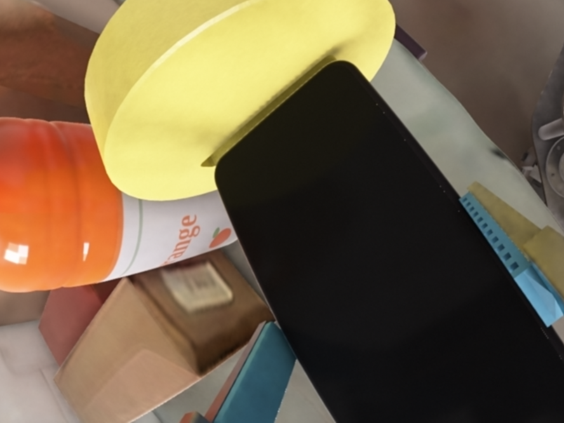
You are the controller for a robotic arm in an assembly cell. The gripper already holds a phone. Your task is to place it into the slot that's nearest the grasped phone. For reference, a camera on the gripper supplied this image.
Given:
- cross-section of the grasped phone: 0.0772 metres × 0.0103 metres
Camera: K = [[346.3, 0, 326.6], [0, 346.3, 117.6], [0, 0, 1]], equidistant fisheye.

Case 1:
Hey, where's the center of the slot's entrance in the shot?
[265, 115]

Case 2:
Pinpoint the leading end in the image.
[275, 114]

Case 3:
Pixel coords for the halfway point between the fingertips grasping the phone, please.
[373, 285]

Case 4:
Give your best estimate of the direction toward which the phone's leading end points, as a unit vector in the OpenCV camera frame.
[-0.48, -0.71, 0.52]

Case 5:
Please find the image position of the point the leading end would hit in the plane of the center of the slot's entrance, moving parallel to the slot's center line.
[268, 104]

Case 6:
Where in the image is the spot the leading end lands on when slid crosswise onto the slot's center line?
[272, 126]

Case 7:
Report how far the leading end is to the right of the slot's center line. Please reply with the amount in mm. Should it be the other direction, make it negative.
3.8

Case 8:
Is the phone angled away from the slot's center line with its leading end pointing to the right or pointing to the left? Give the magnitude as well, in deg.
Right, 3°

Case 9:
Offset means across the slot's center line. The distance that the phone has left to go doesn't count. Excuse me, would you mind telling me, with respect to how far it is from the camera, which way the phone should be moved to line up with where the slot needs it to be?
Farther from the camera

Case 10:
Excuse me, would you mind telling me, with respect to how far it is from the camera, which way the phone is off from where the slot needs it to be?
Too near the camera

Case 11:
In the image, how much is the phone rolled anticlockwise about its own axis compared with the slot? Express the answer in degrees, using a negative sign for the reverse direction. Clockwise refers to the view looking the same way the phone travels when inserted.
0

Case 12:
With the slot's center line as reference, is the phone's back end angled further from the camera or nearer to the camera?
Nearer
